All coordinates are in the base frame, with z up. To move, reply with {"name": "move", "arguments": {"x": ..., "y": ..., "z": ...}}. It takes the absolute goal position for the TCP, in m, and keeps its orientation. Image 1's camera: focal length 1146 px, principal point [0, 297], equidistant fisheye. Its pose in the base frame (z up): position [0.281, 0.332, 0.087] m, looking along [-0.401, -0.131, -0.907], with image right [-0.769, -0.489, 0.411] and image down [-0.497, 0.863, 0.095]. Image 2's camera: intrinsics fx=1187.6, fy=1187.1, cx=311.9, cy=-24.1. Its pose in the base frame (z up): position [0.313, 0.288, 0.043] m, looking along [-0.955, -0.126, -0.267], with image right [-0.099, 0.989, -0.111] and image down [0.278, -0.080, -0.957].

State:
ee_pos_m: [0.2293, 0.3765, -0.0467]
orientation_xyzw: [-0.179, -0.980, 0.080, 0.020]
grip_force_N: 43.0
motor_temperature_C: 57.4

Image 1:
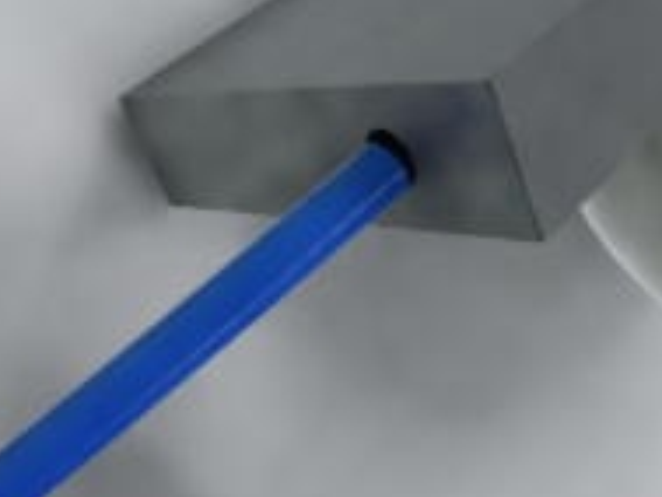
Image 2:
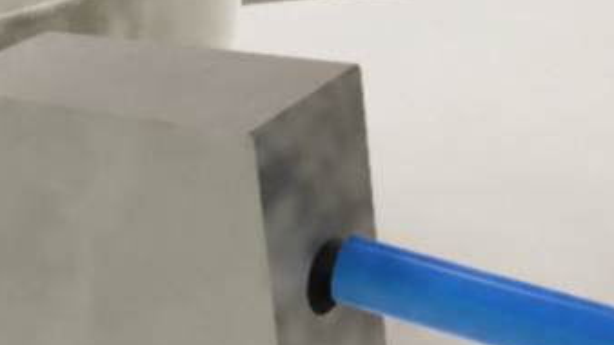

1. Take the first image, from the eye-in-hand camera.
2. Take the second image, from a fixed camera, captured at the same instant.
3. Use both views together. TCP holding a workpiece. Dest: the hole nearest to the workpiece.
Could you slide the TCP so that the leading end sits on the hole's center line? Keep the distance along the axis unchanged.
{"name": "move", "arguments": {"x": 0.2290, "y": 0.3766, "z": -0.0485}}

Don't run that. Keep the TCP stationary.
{"name": "move", "arguments": {"x": 0.2293, "y": 0.3765, "z": -0.0467}}
